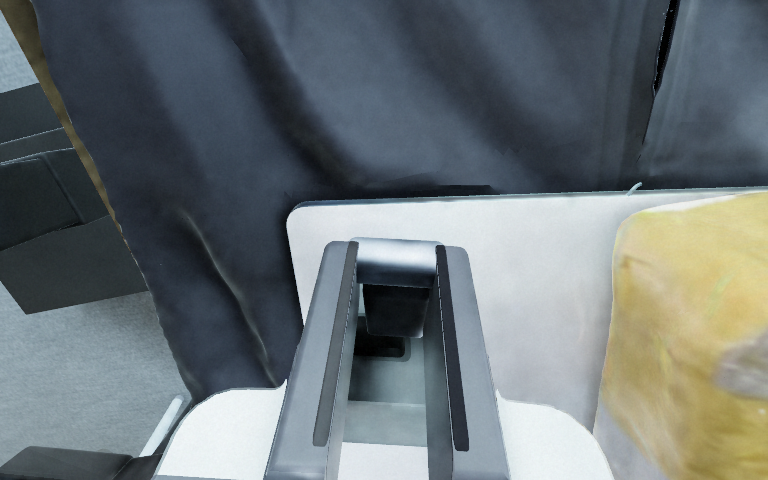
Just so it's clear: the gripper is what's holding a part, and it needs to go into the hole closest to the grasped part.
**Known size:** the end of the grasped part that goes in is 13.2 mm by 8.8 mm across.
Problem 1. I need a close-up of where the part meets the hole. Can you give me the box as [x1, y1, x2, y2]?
[320, 220, 480, 380]
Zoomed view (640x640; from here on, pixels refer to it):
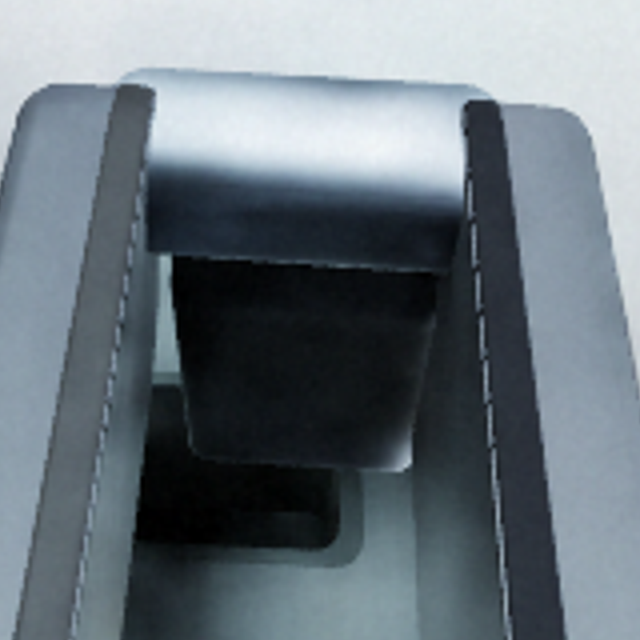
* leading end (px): [302, 410]
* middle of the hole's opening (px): [213, 462]
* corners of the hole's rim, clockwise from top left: [99, 382], [340, 392], [339, 551], [74, 539]
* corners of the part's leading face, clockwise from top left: [199, 342], [412, 355], [413, 483], [184, 468]
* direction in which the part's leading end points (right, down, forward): [0.01, 0.70, 0.71]
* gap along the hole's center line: 0.2 mm
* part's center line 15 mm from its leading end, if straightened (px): [306, 248]
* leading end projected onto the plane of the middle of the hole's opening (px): [301, 411]
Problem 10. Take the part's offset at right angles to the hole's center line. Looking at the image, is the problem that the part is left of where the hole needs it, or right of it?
It's right of it.
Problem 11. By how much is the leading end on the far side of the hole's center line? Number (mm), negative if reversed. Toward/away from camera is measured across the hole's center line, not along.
3.3
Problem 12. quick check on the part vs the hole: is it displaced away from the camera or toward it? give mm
away from the camera, 3.3 mm
